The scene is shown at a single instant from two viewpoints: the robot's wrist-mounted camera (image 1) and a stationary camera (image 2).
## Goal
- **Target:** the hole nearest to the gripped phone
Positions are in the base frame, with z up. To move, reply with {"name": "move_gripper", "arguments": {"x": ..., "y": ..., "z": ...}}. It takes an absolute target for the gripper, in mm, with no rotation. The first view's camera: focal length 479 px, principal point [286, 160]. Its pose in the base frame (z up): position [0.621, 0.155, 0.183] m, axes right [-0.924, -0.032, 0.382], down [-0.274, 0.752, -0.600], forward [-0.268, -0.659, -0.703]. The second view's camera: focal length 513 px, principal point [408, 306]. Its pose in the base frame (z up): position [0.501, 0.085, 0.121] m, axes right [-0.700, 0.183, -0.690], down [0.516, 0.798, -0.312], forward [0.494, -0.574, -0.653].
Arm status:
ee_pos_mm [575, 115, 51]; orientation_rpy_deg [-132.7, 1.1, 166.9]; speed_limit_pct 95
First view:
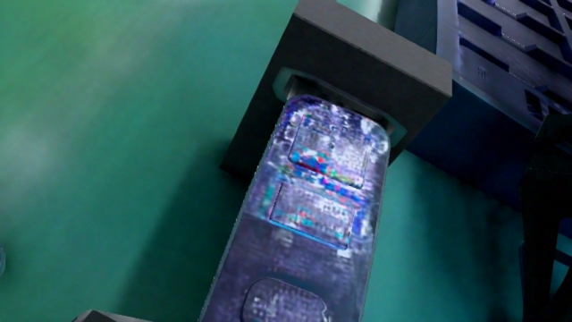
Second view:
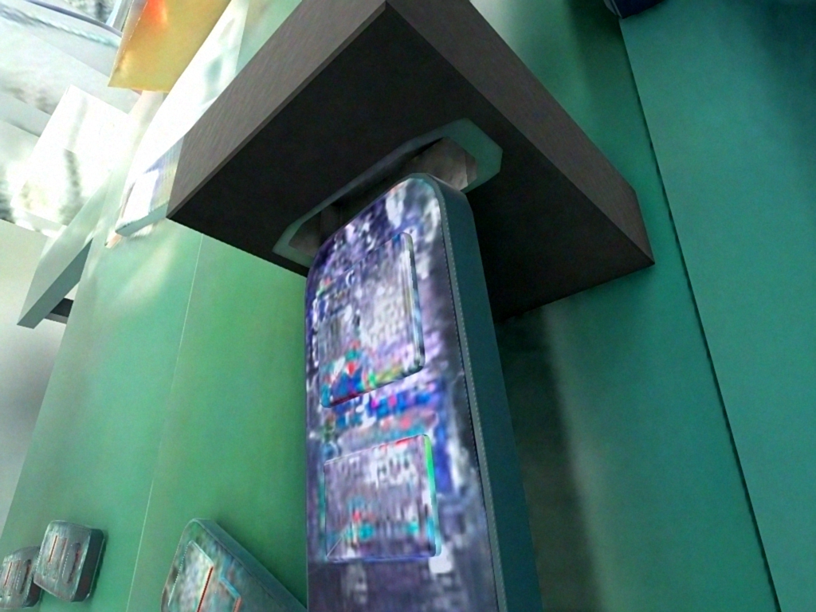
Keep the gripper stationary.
{"name": "move_gripper", "arguments": {"x": 575, "y": 115, "z": 51}}
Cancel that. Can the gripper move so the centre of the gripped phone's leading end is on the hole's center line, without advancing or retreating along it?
{"name": "move_gripper", "arguments": {"x": 576, "y": 115, "z": 51}}
